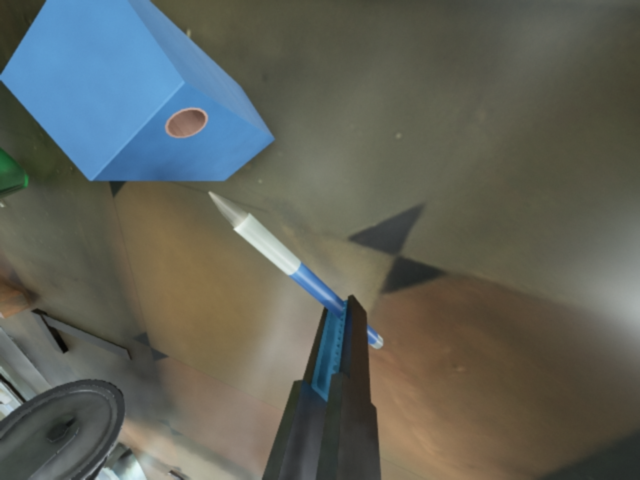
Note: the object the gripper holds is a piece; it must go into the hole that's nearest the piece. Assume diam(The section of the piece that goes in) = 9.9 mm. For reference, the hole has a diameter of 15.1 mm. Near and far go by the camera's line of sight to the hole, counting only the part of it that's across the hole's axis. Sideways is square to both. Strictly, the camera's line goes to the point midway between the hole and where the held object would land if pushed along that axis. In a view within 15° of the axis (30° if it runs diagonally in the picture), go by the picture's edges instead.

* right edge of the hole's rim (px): [205, 115]
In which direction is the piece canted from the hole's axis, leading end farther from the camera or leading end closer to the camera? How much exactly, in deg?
closer, 14.2°
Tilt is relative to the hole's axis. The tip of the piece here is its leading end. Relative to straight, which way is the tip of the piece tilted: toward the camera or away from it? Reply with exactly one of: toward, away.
toward
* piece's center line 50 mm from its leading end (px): [291, 265]
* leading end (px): [209, 191]
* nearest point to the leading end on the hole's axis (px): [230, 181]
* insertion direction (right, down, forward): [-0.55, -0.81, -0.18]
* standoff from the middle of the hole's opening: 27 mm
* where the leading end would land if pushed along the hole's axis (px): [163, 131]
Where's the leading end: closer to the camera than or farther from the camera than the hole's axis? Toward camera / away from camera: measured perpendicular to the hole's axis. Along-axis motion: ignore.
closer
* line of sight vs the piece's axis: 87.5°
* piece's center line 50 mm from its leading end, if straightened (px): [280, 286]
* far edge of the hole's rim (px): [193, 133]
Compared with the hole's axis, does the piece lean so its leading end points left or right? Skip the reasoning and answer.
left
